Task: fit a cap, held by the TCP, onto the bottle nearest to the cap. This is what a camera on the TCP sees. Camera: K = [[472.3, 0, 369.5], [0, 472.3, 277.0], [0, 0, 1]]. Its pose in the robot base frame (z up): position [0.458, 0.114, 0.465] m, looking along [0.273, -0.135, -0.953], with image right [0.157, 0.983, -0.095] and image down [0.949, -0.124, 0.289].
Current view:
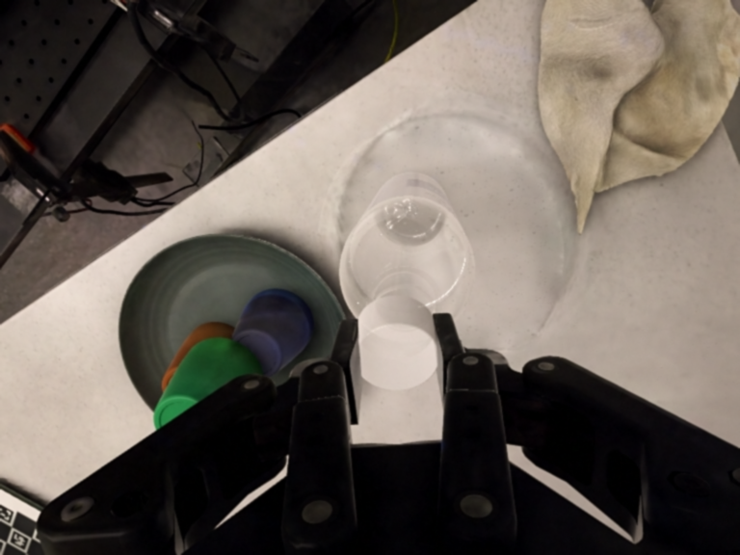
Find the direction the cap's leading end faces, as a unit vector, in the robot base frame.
[-0.23, -0.04, -0.97]
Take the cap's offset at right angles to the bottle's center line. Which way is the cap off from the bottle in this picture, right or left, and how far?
Left, 3 mm
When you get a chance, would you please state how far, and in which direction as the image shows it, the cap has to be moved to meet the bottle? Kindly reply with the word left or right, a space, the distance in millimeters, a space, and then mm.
right 3 mm
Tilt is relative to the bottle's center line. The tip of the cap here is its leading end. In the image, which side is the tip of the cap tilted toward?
Left
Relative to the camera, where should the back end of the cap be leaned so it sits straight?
Toward the camera
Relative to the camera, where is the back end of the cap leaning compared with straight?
Away from the camera
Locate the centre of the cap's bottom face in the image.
(395, 328)
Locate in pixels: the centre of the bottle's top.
(404, 304)
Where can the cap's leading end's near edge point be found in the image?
(399, 295)
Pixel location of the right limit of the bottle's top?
(443, 308)
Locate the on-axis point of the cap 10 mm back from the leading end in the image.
(396, 345)
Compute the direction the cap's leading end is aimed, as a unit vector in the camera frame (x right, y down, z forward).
[0.02, -0.49, 0.87]
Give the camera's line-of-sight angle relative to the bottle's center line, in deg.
20
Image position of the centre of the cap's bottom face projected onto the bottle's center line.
(402, 329)
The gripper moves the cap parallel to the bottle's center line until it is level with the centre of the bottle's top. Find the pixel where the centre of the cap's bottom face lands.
(398, 304)
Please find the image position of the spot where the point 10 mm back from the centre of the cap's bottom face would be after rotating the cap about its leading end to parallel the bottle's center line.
(394, 339)
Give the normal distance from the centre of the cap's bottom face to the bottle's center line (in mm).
3
